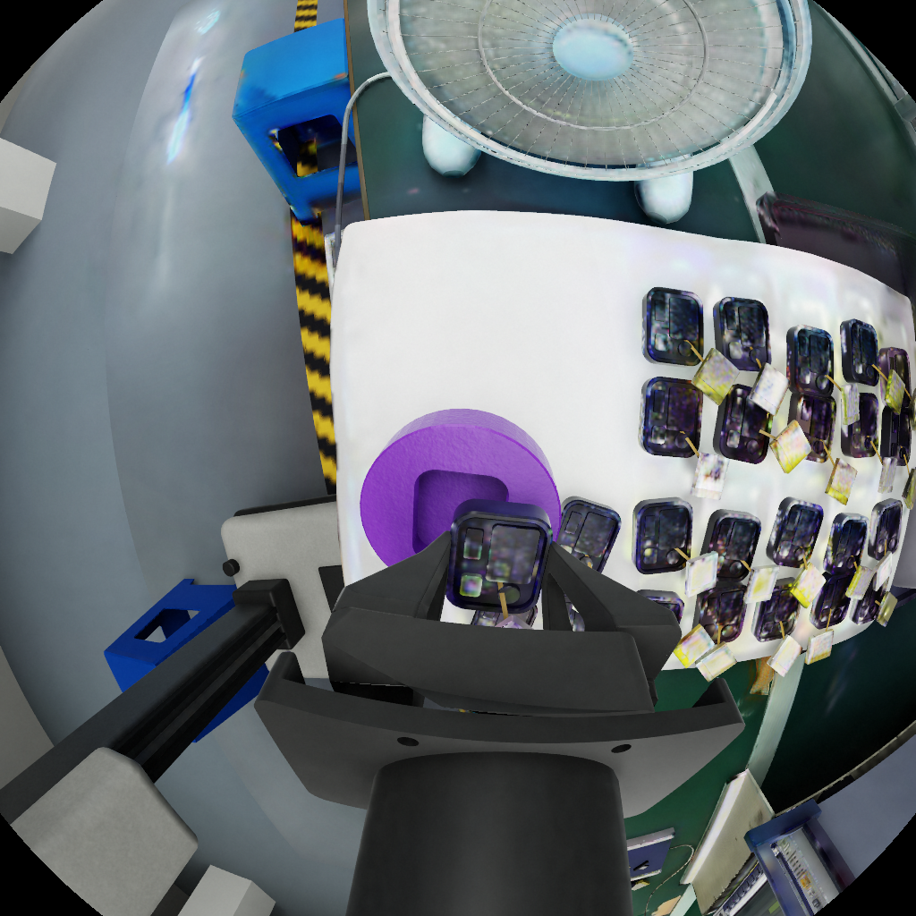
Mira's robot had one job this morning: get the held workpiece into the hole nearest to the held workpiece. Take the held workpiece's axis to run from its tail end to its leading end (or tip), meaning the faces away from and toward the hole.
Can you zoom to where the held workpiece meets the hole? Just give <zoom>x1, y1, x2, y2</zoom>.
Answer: <zoom>360, 380, 650, 670</zoom>
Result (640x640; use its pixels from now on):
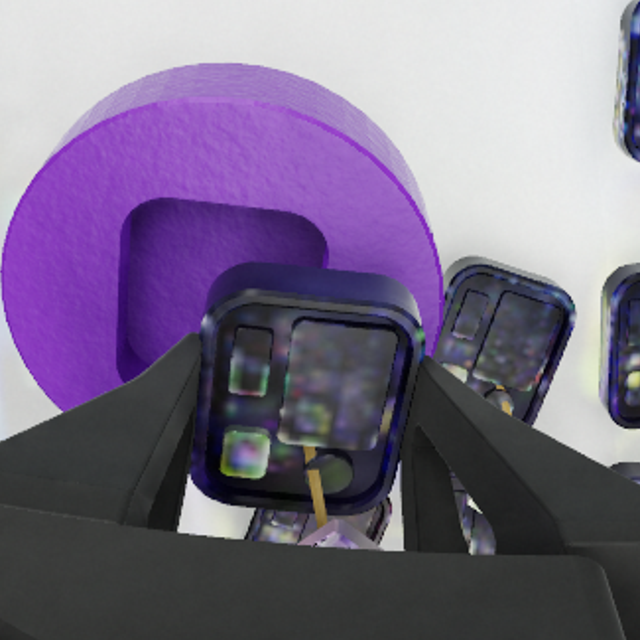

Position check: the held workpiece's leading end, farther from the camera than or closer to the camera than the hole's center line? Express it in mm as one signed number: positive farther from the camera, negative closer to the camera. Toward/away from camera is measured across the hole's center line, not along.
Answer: +1.5

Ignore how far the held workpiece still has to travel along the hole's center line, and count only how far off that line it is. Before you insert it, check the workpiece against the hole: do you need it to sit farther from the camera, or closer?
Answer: Closer

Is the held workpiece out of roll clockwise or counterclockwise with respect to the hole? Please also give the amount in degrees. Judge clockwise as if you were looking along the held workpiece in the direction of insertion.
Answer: 0°

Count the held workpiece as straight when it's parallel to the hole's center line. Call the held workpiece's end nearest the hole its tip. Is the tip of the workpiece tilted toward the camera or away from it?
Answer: away

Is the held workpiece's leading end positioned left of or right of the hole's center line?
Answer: right

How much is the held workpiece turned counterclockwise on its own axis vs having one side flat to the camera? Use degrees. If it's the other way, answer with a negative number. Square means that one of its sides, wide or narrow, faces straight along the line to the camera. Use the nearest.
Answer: -8

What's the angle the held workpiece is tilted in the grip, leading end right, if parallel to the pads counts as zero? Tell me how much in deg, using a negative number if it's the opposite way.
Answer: 0
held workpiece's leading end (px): (302, 377)
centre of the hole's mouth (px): (217, 314)
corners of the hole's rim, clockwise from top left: (121, 191), (335, 216), (301, 420), (115, 396)
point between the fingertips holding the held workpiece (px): (305, 371)
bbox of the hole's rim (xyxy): [115, 191, 335, 420]
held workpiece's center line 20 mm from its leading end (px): (302, 439)
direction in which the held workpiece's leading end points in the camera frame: [0.08, -0.34, 0.94]
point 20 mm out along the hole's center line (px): (207, 369)
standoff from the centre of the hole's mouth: 17.4 mm
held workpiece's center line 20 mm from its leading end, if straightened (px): (300, 444)
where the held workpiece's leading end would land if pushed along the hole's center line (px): (303, 328)
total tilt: 4°
